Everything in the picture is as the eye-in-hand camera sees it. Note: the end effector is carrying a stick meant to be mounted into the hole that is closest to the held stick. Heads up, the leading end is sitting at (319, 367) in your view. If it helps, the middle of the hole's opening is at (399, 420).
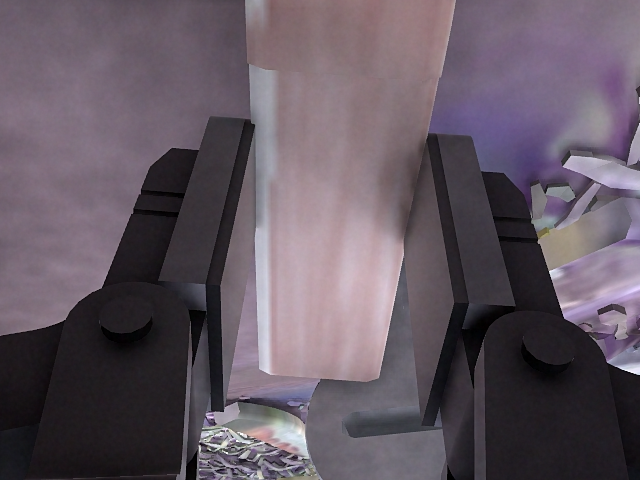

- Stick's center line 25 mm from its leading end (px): (325, 295)
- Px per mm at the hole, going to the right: 4.6
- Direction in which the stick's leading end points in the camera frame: [-0.05, 0.66, 0.75]
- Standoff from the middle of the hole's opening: 17.4 mm
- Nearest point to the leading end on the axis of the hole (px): (389, 386)
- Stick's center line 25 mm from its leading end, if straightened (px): (290, 307)
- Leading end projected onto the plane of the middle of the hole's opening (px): (335, 401)

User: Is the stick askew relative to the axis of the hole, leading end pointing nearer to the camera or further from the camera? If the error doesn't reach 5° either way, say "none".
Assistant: none

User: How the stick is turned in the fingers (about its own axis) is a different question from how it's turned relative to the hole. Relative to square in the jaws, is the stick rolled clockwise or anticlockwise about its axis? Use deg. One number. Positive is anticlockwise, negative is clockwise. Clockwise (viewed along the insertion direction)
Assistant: -1

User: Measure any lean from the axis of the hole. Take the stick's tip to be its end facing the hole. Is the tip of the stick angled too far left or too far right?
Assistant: Too far left

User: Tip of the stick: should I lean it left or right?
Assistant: Right.

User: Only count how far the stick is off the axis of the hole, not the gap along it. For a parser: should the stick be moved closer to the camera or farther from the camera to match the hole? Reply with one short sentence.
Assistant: It should be moved closer to the camera.

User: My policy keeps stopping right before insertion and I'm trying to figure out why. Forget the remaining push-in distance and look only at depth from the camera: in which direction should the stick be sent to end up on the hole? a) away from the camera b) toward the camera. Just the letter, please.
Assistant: b

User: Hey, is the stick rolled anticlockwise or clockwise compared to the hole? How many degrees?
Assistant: 4° clockwise

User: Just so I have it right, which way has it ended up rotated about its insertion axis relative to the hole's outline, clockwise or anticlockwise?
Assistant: Clockwise

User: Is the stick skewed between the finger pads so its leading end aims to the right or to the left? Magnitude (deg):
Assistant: 1° right
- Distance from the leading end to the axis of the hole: 15.4 mm
